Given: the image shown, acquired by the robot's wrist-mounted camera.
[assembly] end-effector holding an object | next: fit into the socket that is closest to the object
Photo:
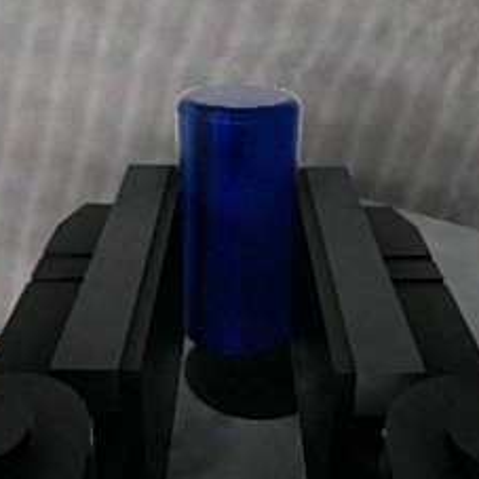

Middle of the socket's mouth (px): (256, 367)
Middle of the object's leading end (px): (235, 322)
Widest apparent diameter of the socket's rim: 146 px
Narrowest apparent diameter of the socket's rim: 94 px
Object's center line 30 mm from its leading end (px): (238, 96)
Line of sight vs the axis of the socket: 53°
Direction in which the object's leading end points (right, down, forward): [-0.01, 0.96, 0.27]
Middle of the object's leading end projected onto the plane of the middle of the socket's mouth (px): (234, 368)
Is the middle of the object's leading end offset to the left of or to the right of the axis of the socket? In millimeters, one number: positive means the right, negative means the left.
-3
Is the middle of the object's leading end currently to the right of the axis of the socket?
No
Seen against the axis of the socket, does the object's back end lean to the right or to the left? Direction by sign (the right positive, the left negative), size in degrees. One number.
-1
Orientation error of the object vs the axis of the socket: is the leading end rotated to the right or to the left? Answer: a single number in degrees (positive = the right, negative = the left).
1
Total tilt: 1°
